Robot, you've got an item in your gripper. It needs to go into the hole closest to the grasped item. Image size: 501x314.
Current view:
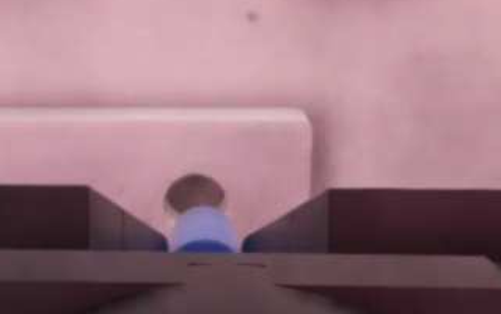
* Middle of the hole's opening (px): (195, 205)
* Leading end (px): (203, 238)
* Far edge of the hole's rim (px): (196, 235)
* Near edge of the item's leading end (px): (202, 205)
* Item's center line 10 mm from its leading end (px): (203, 245)
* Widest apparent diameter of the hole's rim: 64 px
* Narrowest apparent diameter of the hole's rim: 61 px
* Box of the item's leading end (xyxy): [171, 205, 236, 270]
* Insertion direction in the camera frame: [0.03, -0.25, 0.97]
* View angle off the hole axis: 19.5°
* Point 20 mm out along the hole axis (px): (196, 232)
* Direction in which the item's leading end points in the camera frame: [0.04, -0.03, 1.00]
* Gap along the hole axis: 20 mm
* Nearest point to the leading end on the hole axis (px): (196, 232)
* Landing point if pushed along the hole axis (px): (202, 210)

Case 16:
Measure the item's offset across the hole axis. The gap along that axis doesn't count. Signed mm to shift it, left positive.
2 mm

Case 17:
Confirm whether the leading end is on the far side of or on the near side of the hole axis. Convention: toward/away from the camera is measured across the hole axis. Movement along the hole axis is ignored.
Far side

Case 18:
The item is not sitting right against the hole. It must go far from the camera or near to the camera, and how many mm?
Near to the camera, by 2 mm.

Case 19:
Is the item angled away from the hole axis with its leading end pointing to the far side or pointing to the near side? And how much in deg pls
12.4° to the far side

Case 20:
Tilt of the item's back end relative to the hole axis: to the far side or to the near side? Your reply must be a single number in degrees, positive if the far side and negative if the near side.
-12.4

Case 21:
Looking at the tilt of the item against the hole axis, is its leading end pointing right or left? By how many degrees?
0.3° right
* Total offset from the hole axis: 2 mm
